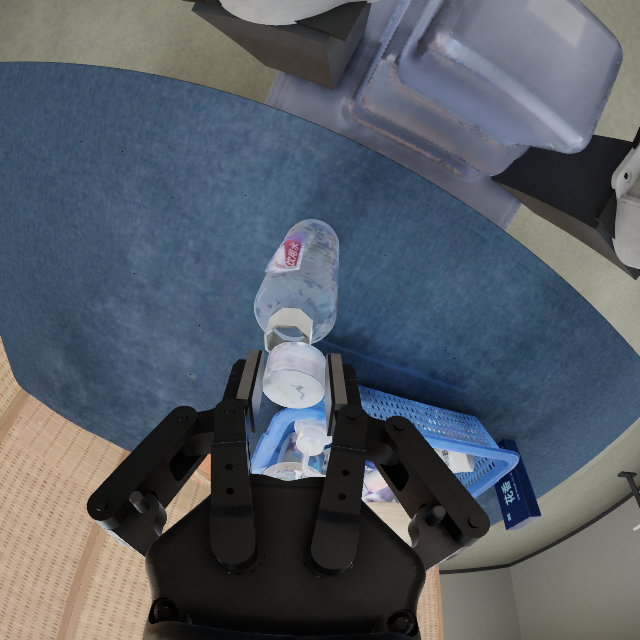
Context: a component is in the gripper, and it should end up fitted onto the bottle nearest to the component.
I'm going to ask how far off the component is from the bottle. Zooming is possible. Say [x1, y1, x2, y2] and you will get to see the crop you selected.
[240, 290, 350, 400]
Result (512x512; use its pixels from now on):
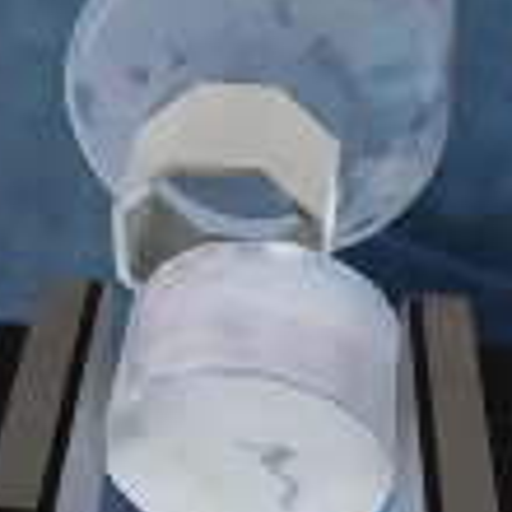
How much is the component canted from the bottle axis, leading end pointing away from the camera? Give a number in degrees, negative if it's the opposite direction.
-6
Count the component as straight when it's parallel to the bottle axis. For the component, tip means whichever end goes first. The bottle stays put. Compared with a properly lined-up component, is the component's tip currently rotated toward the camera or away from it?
The tip is rotated 6° toward the camera.
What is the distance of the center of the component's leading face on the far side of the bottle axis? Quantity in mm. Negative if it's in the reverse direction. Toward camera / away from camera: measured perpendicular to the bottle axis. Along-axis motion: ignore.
+7
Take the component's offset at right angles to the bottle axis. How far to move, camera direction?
7 mm toward the camera.
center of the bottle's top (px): (216, 252)
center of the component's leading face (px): (267, 332)
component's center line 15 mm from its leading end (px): (252, 428)
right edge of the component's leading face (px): (400, 358)
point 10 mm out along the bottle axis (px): (203, 305)
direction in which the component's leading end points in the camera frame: [0.07, -0.64, 0.77]
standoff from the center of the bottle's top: 5 mm
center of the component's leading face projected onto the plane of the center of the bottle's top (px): (272, 306)
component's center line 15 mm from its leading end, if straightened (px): (252, 419)
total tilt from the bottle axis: 6°
